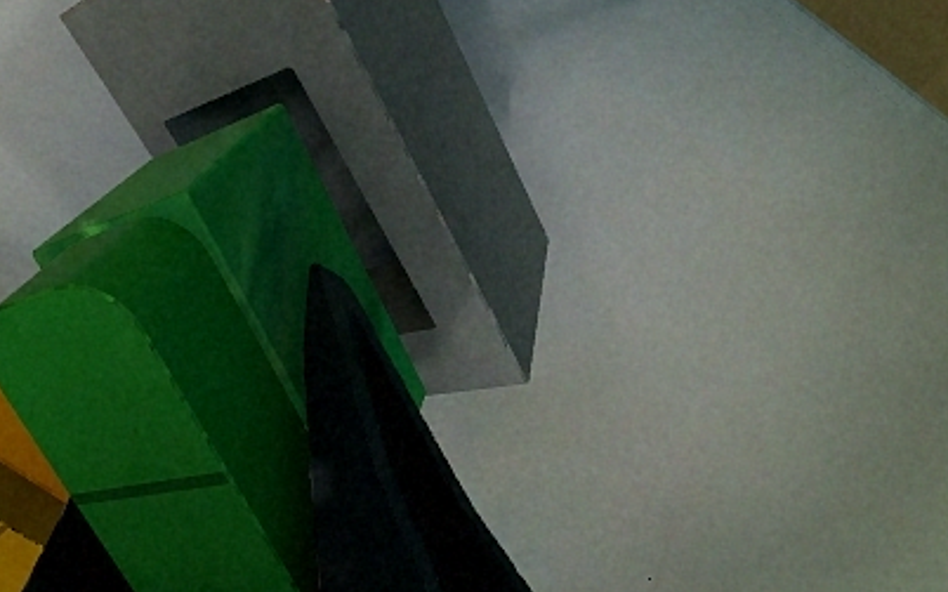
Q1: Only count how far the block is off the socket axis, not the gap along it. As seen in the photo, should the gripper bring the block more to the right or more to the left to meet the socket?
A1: It should bring it more to the left.
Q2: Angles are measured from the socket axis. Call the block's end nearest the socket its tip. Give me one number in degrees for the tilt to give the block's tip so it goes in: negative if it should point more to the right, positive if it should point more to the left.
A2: +3°
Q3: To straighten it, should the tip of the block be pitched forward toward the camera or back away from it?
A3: The tip should be pitched forward toward the camera.
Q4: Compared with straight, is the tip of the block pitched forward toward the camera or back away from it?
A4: The tip is pitched back away from the camera.
